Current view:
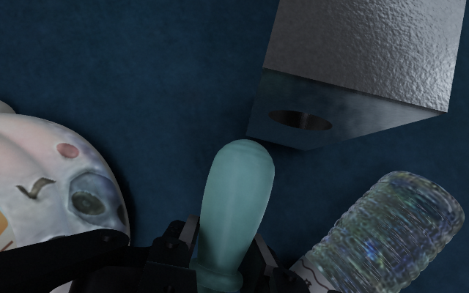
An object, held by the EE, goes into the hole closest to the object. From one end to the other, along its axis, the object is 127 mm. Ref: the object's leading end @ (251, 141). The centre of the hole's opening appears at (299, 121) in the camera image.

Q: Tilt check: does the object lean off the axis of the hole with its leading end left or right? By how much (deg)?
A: 0°
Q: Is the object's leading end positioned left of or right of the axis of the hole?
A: Left
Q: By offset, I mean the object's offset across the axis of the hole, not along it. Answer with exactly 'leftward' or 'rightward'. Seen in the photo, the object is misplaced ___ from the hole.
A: leftward
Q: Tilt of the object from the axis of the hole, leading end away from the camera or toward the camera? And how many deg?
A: Away, 9°
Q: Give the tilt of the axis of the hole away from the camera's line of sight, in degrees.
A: 75°
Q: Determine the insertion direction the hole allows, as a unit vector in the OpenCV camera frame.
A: [0.25, -0.96, 0.10]
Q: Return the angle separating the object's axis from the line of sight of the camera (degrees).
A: 74°
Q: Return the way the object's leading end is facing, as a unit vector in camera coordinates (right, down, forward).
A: [0.26, -0.93, 0.24]
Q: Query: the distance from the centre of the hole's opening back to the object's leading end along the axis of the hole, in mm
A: 17 mm
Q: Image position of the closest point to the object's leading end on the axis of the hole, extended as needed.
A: (291, 151)
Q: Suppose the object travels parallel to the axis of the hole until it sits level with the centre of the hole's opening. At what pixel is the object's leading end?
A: (258, 111)
